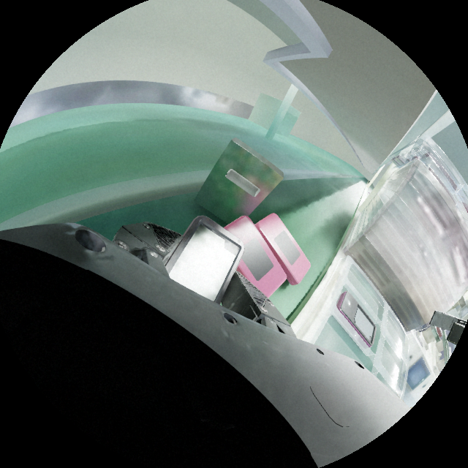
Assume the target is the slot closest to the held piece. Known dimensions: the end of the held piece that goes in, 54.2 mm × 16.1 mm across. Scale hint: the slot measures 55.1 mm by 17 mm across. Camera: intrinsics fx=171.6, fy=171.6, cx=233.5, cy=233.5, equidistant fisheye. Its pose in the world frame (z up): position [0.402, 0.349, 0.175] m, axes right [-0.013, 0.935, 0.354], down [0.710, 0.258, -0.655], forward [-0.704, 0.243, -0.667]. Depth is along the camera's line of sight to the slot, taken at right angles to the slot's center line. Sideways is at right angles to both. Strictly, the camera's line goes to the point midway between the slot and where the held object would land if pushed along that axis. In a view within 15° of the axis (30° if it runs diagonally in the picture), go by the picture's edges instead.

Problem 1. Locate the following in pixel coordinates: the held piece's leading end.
[222, 230]
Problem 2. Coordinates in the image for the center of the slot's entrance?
[242, 182]
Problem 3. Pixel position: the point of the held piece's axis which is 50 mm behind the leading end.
[195, 277]
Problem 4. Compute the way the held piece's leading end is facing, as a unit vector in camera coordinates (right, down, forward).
[0.40, -0.77, 0.50]
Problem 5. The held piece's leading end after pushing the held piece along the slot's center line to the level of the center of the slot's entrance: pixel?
[244, 182]
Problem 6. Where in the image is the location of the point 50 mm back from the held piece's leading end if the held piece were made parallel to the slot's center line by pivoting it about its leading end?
[202, 272]
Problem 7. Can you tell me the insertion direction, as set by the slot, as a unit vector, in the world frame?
[-0.97, 0.24, 0.00]
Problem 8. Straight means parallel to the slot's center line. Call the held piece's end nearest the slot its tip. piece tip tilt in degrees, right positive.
4
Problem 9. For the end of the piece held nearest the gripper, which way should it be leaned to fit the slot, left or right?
right
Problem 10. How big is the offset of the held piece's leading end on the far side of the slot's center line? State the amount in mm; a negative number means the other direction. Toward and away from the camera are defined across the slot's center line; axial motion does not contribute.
-1.9
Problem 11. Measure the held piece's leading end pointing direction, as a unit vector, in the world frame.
[-0.90, 0.29, 0.31]
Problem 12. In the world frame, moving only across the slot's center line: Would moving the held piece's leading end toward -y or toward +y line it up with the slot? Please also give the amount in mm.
-y, 2.1 mm
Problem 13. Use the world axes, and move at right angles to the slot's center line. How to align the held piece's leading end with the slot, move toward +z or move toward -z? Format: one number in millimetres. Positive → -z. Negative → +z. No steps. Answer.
+1.8
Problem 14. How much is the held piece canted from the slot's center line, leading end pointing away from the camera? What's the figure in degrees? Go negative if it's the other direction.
-18
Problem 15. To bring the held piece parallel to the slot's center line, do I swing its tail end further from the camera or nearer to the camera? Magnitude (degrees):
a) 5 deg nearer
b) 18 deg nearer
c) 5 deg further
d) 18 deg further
b
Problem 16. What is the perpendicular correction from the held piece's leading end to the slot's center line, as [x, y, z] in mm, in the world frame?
[-0.5, -2.1, -1.8]
